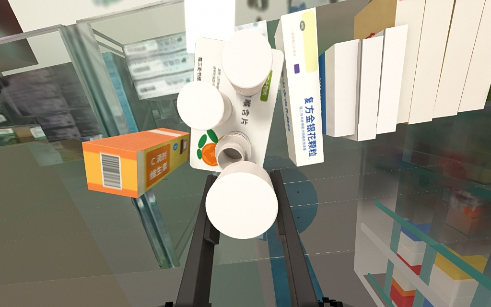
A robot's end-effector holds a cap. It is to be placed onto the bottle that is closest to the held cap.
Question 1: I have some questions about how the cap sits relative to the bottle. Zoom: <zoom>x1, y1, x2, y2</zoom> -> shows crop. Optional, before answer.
<zoom>190, 140, 290, 240</zoom>
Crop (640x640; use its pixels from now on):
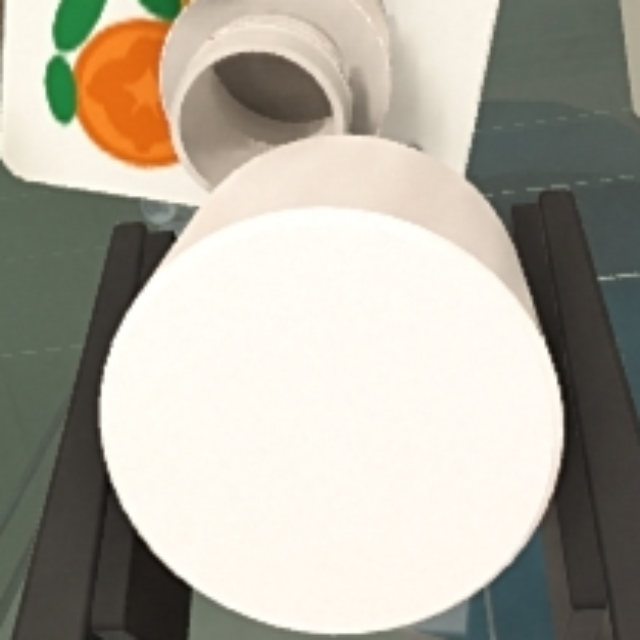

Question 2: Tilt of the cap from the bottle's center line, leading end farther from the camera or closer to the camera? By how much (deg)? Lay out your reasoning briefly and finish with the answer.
Leading end at (347, 306)
20 mm back along its center line: (333, 397)
If it were straight, that would be at (339, 415)
The difference has a component of 15.7 px closer to the camera
At about 9.36 px/mm, that's 15.7 / 9.36 = 1.7 mm
Its rear end leans asin(1.7 / 20) = 5° that way, so its leading end points farther from the camera
Final answer: 5° farther

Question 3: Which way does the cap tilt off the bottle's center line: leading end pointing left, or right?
Right

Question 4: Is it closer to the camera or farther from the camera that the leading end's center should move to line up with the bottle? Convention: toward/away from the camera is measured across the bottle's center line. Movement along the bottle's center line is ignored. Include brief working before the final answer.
Leading end at (347, 306), bottle at (256, 128)
Gap along the axis ≈ 35.6 mm
Pushed straight on, it lands at (355, 187)
Its miss has a component of 36.3 px farther from the camera
Scale that way ≈ 6.27 px/mm
Offset = 36.3 / 6.27 = 5.8 mm
Final answer: Closer
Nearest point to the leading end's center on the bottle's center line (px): (215, 230)
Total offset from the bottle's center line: 17.4 mm
